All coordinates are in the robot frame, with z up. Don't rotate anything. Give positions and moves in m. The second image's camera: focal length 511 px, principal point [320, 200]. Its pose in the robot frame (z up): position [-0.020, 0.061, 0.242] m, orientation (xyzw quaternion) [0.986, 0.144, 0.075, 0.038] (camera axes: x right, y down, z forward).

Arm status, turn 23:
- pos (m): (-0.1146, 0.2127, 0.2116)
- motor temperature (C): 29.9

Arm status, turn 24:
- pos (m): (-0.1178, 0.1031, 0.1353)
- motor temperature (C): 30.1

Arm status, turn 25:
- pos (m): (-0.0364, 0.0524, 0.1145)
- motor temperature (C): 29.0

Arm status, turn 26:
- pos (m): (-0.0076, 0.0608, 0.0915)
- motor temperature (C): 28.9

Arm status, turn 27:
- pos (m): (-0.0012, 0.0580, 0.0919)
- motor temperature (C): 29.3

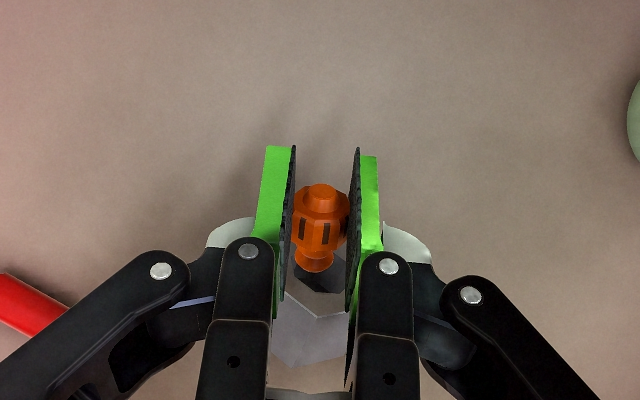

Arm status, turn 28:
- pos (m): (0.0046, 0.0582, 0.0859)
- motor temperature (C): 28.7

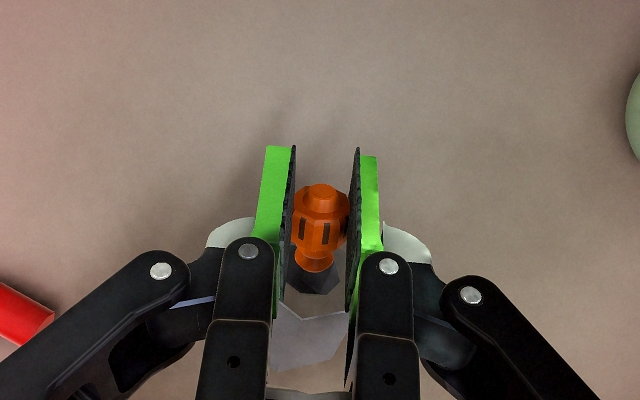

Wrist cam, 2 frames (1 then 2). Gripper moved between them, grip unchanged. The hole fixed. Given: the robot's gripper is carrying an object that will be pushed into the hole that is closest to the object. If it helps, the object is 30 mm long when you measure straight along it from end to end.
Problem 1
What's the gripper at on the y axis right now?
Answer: 0.0582 m
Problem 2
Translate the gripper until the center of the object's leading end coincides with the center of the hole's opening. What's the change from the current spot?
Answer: (0.0000, -0.0038, -0.0063)
